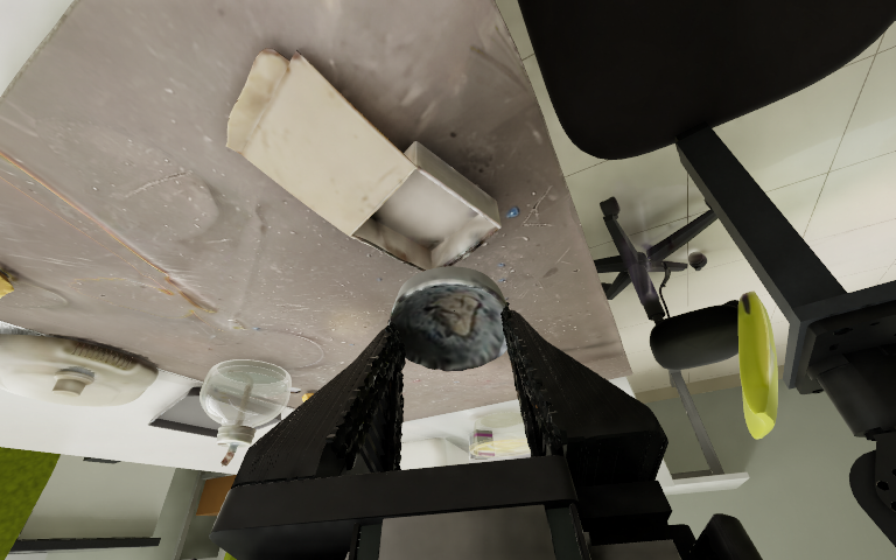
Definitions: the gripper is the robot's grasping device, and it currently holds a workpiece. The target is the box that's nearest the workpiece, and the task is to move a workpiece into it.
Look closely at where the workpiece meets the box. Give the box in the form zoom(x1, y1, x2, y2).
zoom(220, 120, 570, 470)
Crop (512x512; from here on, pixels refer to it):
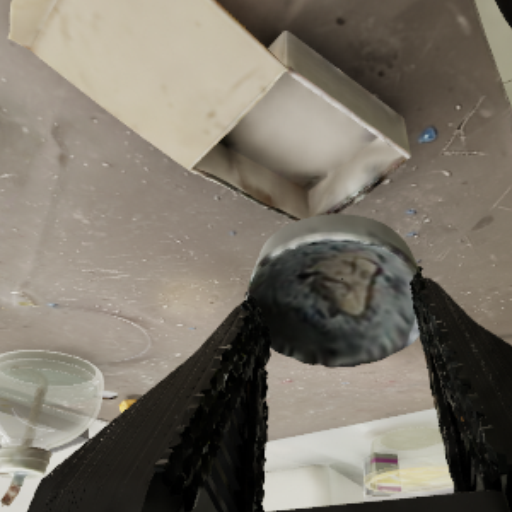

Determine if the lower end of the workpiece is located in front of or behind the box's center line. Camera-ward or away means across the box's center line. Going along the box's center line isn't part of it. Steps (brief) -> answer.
Leading end at [338, 276], box at [299, 161]
Gap along the axis ≈ 39.5 mm
Pushed straight in, it lands at [332, 176]
Its miss has a component of 16.2 px away from the viewer
Scale that way ≈ 2.03 px/mm
Offset = 16.2 / 2.03 = 8.0 mm
So: behind

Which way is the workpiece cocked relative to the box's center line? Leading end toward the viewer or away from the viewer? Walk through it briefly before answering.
Leading end at [338, 276]
10 mm back along its center line: [339, 299]
If it were straight, that would be at [340, 306]
The difference has a component of 5.3 px toward the viewer
At about 1.67 px/mm, that's 5.3 / 1.67 = 3.2 mm
Its back end leans asin(3.2 / 10) = 19° that way, so its leading end points away from the viewer
So: away

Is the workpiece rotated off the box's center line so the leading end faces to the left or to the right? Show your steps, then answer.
Leading end at [338, 276]
10 mm back along its center line: [339, 299]
If it were straight, that would be at [340, 306]
The difference has a component of 1.0 px to the left
At about 3.51 px/mm, that's 1.0 / 3.51 = 0.3 mm
Its back end leans asin(0.3 / 10) = 2° that way, so its leading end points to the right
So: right
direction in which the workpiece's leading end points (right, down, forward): [-0.02, -0.59, 0.81]
